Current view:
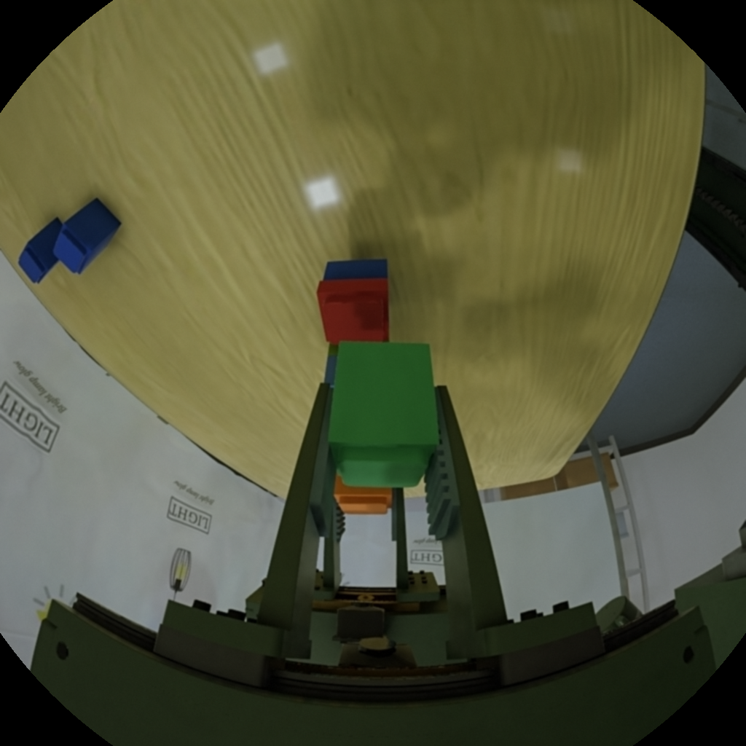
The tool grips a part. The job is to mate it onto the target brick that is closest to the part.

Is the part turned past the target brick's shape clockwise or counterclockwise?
clockwise

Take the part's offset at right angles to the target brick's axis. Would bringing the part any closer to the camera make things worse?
Yes

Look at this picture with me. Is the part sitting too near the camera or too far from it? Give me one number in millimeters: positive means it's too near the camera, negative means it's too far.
+4 mm

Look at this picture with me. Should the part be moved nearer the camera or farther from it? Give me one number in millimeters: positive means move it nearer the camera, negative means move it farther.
-4 mm

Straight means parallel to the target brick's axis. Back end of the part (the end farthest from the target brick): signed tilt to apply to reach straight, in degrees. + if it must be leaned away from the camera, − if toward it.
-2°

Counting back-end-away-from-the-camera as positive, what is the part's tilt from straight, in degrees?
2 degrees

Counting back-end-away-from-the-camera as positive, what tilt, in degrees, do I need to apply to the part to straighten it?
-2 degrees

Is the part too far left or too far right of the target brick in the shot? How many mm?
Right, 13 mm
